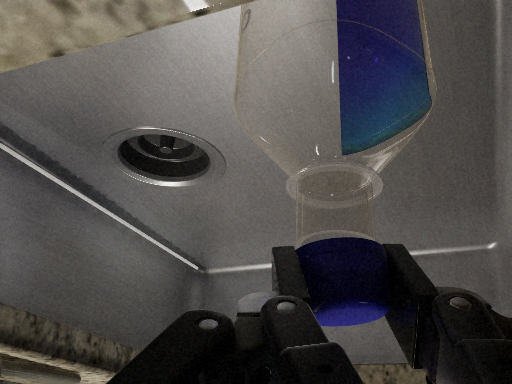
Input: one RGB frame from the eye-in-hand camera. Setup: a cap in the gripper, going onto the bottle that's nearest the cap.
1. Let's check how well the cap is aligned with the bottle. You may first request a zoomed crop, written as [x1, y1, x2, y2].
[240, 190, 410, 360]
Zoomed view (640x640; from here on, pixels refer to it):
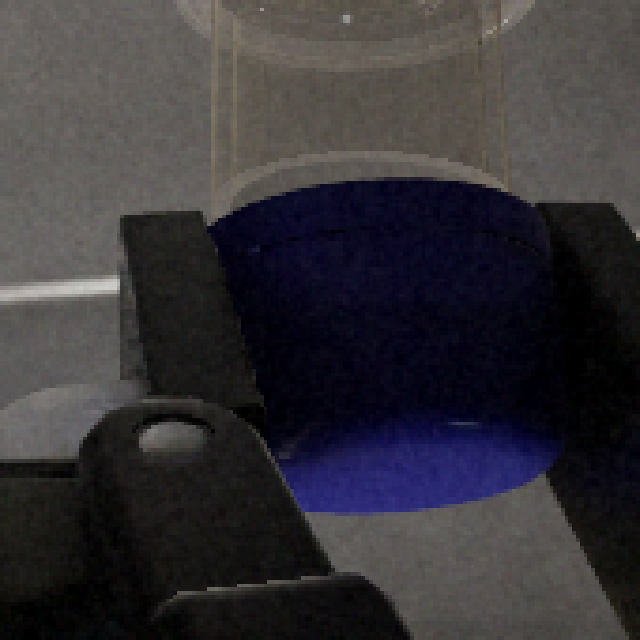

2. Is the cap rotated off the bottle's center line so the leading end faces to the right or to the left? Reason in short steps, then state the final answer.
Leading end at (365,244)
10 mm back along its center line: (377,359)
If it were straight, that would be at (368,359)
The difference has a component of 9.5 px to the right
At about 12.36 px/mm, that's 9.5 / 12.36 = 0.8 mm
Its rear end leans asin(0.8 / 10) = 5° that way, so its leading end points to the left
Answer: left

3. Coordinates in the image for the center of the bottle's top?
(359,209)

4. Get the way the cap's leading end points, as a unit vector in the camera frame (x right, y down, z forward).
[-0.03, -0.89, 0.46]

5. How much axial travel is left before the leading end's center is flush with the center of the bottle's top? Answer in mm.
2.5 mm

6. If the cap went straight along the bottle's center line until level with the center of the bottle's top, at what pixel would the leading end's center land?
(364,217)
